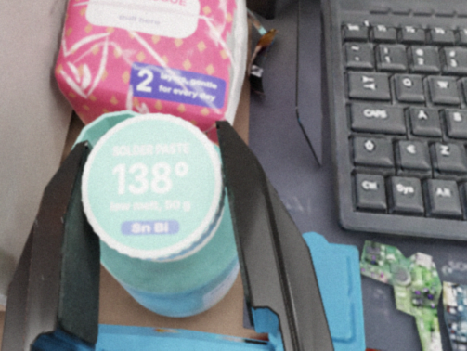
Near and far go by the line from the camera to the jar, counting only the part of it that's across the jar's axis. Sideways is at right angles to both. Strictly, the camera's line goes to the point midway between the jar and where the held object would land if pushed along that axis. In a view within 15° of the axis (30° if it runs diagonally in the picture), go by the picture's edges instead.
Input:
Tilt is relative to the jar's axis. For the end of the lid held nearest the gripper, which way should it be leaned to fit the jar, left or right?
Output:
right
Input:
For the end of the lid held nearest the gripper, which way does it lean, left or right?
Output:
left
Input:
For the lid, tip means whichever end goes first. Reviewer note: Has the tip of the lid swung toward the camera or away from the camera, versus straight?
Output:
The tip has swung 8.9° away from the camera.
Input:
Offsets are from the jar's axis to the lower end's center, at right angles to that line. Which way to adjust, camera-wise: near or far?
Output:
Far.
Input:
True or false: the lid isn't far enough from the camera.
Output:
True
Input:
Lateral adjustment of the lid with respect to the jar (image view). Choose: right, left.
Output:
Left
